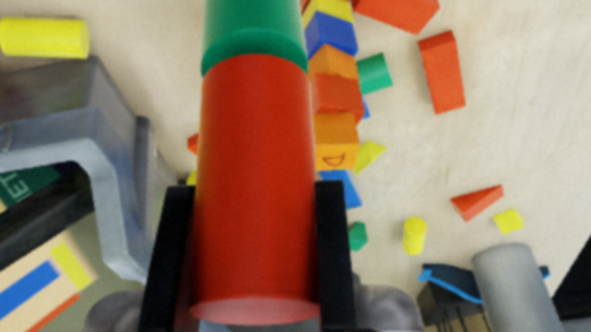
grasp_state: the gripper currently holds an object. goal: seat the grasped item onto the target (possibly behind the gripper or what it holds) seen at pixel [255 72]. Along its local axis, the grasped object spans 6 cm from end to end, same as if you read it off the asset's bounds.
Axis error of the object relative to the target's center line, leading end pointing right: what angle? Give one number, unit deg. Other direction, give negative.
3

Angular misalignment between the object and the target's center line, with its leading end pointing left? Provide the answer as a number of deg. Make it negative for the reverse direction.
-3

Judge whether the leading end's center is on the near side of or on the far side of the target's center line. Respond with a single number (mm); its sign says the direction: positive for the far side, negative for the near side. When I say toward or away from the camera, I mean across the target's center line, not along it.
2

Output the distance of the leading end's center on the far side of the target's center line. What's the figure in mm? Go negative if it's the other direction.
2

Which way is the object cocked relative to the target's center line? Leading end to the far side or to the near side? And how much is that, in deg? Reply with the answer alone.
Near side, 8°

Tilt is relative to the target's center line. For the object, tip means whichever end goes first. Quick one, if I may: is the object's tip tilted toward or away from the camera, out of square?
Toward
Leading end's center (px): [256, 88]
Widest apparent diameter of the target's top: 108 px
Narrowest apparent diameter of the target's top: 79 px
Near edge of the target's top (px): [252, 28]
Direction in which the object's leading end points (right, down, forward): [-0.02, -0.88, 0.47]
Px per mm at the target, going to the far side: 2.7
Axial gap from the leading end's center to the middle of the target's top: 4 mm
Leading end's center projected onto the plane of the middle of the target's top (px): [255, 77]
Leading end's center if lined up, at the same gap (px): [255, 83]
